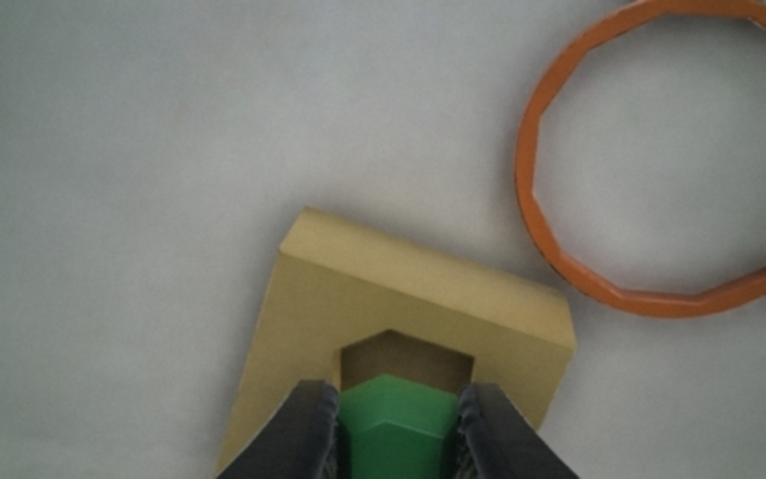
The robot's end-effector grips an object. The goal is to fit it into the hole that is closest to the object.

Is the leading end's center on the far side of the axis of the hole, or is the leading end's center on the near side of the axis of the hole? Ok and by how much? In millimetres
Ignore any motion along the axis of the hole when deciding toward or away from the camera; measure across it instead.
Far side, 0.3 mm
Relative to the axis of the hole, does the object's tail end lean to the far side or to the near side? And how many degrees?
Near side, 10°
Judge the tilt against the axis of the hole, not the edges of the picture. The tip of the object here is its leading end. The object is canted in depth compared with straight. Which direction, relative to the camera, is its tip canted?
Away from the camera
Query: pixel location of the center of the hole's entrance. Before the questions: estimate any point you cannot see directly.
(399, 391)
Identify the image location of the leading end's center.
(394, 420)
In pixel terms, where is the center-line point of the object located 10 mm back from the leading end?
(394, 449)
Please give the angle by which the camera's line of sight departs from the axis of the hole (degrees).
30°
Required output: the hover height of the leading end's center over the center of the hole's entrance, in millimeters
7.9 mm
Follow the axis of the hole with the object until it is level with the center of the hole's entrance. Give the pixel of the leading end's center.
(399, 393)
